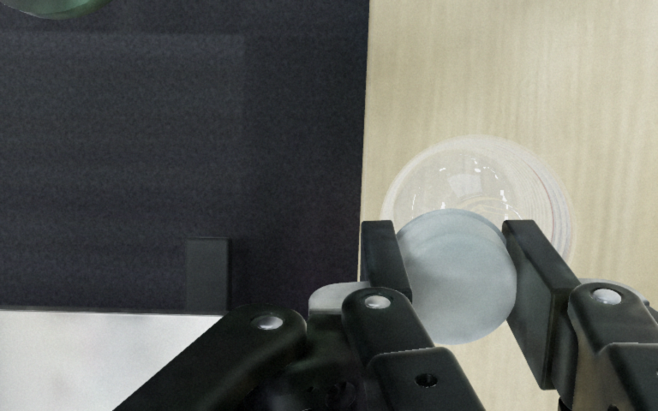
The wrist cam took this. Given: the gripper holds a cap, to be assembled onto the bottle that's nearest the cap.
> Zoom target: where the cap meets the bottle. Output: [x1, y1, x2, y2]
[280, 110, 580, 410]
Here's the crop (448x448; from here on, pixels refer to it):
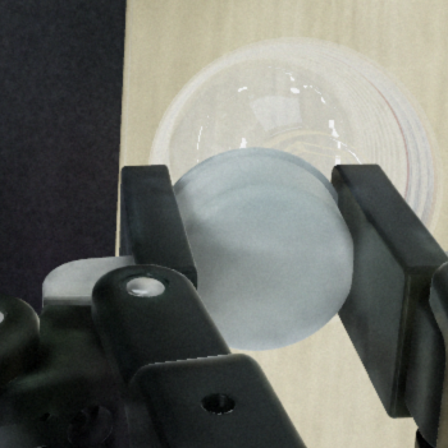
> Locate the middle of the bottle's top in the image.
[312, 204]
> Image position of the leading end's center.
[248, 235]
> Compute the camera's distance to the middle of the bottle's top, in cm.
20.3 cm
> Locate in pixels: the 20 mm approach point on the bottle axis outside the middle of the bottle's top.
[324, 217]
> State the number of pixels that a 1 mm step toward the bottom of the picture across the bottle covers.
5.6
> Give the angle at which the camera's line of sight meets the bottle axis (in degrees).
8 degrees
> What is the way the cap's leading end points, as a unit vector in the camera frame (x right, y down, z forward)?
[-0.02, -0.37, 0.93]
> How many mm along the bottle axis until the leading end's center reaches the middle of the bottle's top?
Can't tell exactly from nearly end-on: probably 26 to 47 mm. A side view would help.
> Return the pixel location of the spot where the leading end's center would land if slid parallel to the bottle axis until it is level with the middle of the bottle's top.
[242, 213]
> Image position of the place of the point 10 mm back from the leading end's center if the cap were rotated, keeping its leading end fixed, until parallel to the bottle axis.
[251, 244]
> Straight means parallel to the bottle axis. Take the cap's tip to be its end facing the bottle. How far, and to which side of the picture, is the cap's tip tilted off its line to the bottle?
8° to the left
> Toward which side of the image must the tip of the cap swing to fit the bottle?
Right
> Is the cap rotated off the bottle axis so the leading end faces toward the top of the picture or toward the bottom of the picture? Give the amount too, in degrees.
up, 19 degrees
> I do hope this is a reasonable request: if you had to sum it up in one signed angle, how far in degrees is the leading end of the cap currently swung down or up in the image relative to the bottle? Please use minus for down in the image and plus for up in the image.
+19°
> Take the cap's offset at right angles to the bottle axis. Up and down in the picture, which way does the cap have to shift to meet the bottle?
Up
